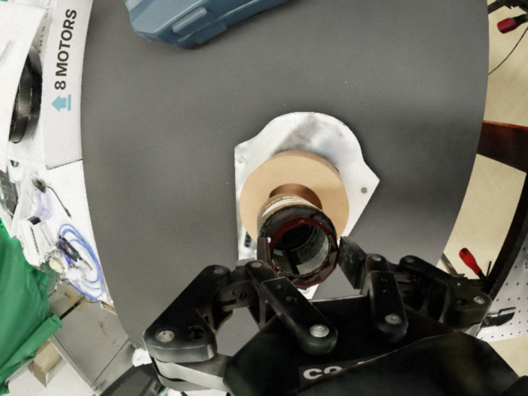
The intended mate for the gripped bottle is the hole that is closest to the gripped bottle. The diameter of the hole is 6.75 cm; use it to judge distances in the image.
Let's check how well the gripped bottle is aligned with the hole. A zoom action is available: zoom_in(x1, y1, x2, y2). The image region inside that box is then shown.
zoom_in(190, 160, 350, 320)
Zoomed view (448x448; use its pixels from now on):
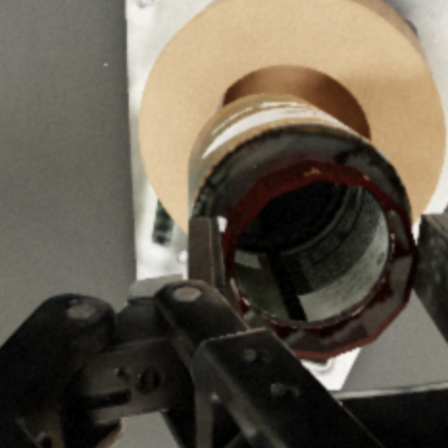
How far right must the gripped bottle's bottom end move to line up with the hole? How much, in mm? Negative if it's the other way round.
5.0
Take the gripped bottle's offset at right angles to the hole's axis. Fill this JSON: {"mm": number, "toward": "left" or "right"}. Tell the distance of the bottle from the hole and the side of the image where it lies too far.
{"mm": 5.0, "toward": "left"}
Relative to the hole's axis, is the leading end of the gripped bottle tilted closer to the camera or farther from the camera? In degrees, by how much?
16° farther
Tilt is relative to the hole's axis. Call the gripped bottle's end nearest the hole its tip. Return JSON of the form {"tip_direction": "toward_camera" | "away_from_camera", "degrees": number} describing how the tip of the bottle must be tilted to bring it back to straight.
{"tip_direction": "toward_camera", "degrees": 16}
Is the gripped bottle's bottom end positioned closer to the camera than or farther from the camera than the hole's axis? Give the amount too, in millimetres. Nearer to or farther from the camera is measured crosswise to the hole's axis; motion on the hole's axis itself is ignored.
8.6 mm farther
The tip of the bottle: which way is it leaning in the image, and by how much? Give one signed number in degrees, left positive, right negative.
11°
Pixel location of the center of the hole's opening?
(288, 144)
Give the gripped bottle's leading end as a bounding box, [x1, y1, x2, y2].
[191, 95, 341, 243]
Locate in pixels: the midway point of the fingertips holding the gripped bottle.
(316, 249)
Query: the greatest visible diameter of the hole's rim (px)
165
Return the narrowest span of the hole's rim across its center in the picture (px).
152
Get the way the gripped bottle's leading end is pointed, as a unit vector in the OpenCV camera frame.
[-0.03, -0.12, 0.99]
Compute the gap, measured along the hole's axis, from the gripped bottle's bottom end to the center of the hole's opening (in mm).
11.4
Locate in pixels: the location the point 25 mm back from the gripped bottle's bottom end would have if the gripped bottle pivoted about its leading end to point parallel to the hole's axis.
(257, 199)
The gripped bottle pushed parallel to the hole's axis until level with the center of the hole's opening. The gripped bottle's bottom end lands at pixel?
(271, 159)
